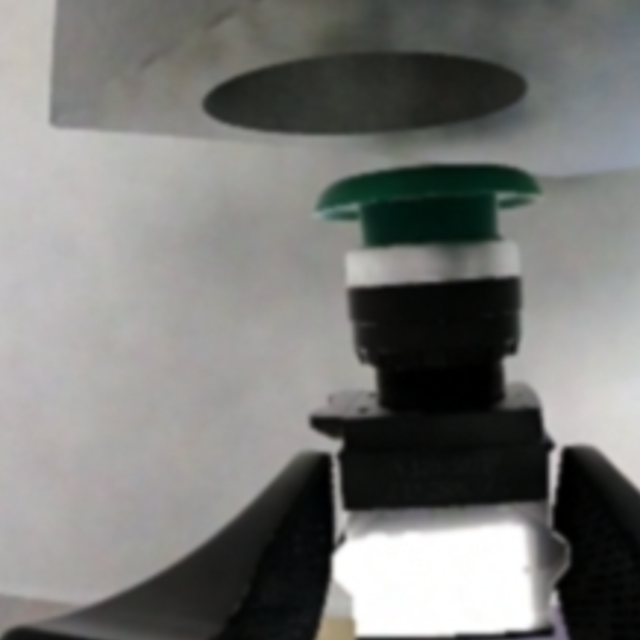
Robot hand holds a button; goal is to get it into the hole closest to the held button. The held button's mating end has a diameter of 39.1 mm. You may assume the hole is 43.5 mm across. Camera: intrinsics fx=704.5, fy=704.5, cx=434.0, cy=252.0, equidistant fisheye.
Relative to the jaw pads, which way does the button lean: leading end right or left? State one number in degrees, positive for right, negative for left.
-3
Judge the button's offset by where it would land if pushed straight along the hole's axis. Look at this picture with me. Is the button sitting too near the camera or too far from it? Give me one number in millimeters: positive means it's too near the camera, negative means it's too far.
-25.3 mm
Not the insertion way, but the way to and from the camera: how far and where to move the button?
25.3 mm closer to the camera
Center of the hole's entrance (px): (365, 102)
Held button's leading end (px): (428, 174)
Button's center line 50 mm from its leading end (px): (445, 467)
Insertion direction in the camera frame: [-0.06, -1.00, 0.03]
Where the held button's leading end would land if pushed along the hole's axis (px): (425, 134)
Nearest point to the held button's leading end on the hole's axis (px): (367, 152)
